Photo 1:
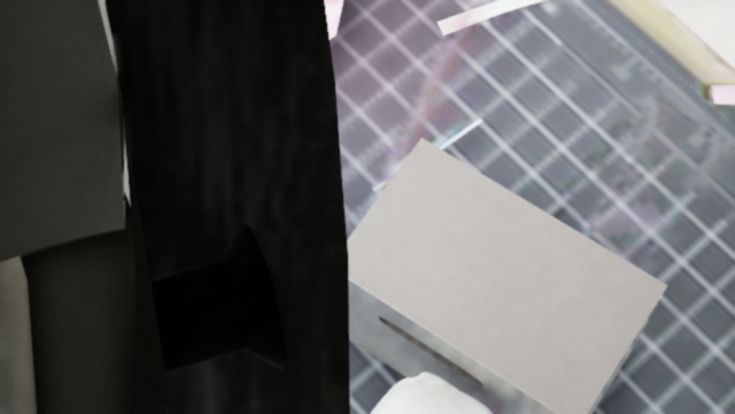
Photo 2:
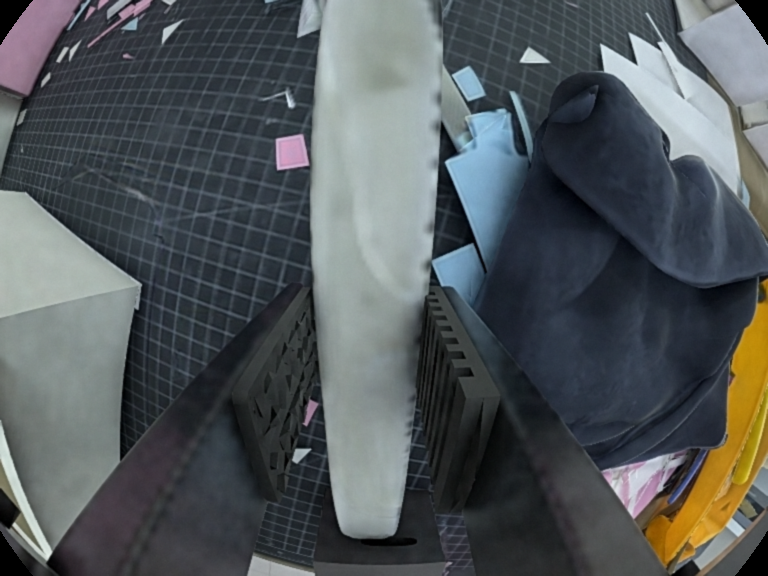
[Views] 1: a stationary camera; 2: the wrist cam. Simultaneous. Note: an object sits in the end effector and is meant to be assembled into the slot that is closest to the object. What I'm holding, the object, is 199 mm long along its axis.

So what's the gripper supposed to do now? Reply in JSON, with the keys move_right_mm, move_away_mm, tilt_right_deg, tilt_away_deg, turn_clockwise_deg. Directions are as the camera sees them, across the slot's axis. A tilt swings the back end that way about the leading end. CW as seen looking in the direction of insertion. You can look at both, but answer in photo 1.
{"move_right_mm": -9.3, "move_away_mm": 1.2, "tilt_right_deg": 1, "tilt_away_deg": 15, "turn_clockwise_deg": 0}
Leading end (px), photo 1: (459, 390)
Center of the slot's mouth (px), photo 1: (430, 351)
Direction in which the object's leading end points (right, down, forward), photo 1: [0.54, -0.67, 0.51]
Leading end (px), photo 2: (368, 537)
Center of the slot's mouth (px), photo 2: (388, 541)
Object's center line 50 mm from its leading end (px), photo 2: (368, 484)
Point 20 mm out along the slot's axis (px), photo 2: (391, 516)
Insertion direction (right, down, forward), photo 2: [-0.05, 0.99, 0.13]
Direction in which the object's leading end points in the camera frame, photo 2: [-0.04, 0.92, 0.38]
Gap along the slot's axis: 3.5 mm
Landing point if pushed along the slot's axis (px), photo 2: (368, 541)
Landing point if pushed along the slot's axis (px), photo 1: (469, 376)
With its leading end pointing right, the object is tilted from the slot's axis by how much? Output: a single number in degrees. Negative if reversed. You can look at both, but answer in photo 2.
0
